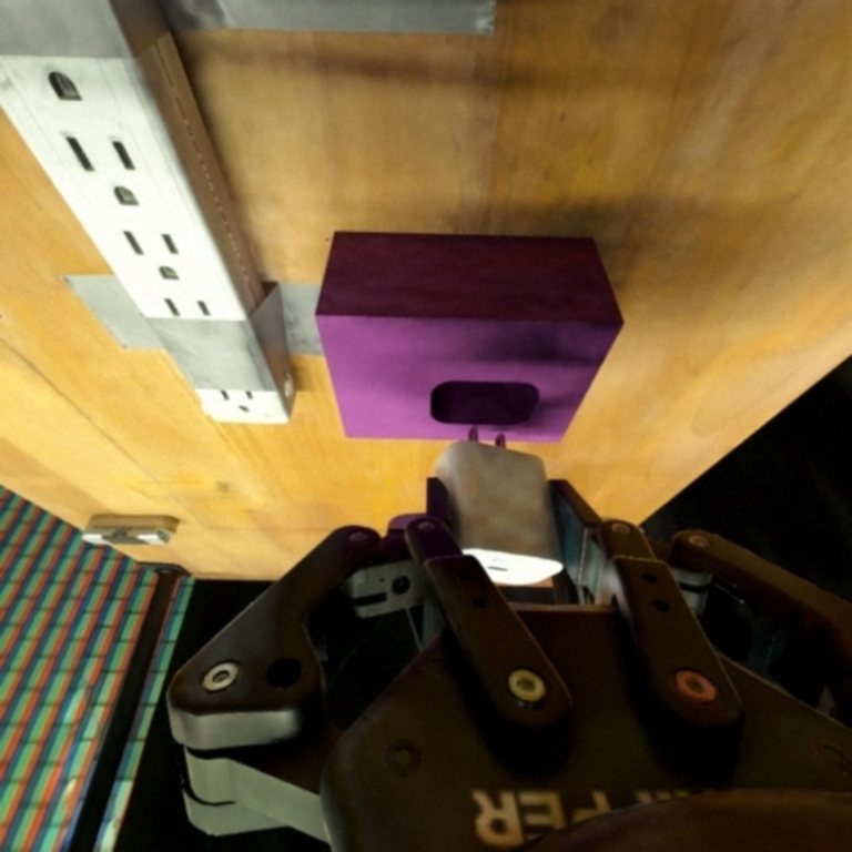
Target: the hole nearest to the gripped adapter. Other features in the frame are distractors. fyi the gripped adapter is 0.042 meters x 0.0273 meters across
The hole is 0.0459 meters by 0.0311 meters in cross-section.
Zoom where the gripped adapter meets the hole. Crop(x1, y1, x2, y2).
crop(330, 350, 610, 630)
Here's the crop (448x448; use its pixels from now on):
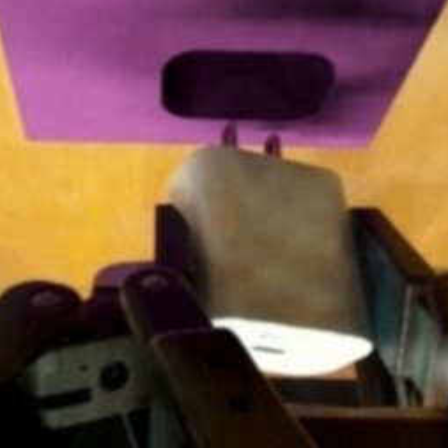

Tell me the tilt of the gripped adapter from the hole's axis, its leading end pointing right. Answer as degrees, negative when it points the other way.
0

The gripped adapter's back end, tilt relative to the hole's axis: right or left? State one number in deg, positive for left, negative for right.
0

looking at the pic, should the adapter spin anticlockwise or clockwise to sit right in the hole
anticlockwise

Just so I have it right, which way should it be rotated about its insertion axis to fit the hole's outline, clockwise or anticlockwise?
Anticlockwise

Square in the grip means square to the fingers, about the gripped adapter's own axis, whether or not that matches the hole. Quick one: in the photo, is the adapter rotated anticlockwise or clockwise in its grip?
It's rotated clockwise in its grip.

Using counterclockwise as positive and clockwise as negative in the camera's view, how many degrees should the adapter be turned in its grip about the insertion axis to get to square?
+20°

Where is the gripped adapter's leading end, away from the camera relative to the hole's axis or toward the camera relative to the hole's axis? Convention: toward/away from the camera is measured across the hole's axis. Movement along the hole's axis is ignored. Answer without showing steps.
Away

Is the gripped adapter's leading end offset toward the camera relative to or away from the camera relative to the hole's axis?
Away

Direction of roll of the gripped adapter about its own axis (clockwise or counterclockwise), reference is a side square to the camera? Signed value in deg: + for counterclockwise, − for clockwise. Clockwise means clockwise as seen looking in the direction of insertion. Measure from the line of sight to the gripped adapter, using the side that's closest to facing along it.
-30
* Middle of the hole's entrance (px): [245, 88]
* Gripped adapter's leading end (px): [249, 131]
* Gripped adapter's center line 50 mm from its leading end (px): [265, 315]
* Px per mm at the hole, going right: 3.7
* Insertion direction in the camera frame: [0.01, -0.83, 0.56]
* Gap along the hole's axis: 0.0122 m
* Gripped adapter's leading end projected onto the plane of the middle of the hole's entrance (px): [246, 94]
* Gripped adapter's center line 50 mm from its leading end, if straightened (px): [265, 318]
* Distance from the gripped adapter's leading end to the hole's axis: 0.0032 m
